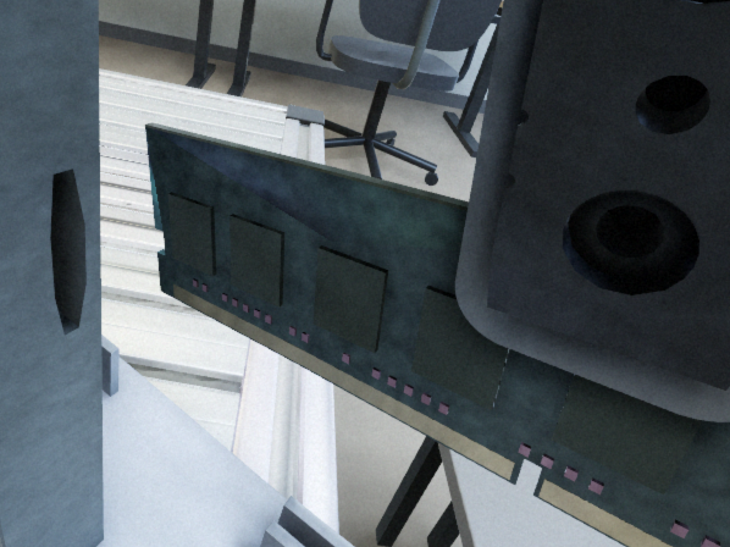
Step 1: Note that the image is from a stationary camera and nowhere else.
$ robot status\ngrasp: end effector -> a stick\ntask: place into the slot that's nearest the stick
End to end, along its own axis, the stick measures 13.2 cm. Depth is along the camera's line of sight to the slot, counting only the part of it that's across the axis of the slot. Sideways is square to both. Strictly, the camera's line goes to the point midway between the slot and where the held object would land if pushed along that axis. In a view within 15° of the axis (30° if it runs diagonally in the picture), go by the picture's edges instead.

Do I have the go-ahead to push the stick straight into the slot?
No. Tilt the stick's back end 5 degrees toward the bottom of the picture and 10 degrees further from the camera, pivoting on its leading end. Move the stick 14.4 mm toward the bottom of the picture. Then push it straight in.
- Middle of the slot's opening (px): [69, 259]
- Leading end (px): [156, 212]
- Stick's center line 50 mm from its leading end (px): [446, 332]
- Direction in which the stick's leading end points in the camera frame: [-0.79, -0.27, 0.55]
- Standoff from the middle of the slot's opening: 8.3 mm
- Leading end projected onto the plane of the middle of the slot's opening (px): [124, 192]
